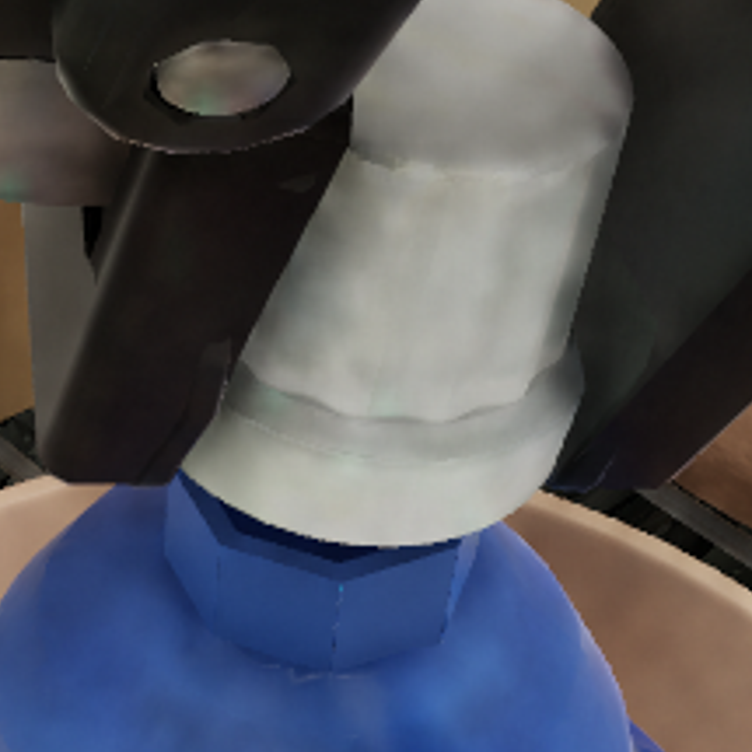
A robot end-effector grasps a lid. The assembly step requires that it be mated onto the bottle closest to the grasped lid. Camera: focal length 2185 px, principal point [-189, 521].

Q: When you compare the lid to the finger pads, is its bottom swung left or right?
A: Right
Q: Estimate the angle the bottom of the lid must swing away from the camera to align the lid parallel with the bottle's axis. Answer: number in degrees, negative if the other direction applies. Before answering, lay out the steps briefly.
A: If it were straight, the lid would be seen about 47° from end-on
It's seen about 50° from end-on
Its rear end leans 50 - 47 = 3° away from the camera, so its bottom points toward the camera
Answer: 3
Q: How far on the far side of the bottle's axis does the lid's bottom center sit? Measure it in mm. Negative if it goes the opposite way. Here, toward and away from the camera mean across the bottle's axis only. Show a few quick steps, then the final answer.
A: Bottom at [346, 398], bottle at [329, 462]
Gap along the axis ≈ 9.2 mm
Pushed straight on, it lands at [332, 507]
Its miss has a component of 44.3 px toward the camera
Scale that way ≈ 11.62 px/mm
Offset = 44.3 / 11.62 = 3.8 mm
Answer: -3.8
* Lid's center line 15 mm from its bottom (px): [400, 186]
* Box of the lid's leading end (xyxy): [134, 265, 559, 550]
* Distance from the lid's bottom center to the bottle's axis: 3.8 mm
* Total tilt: 6°
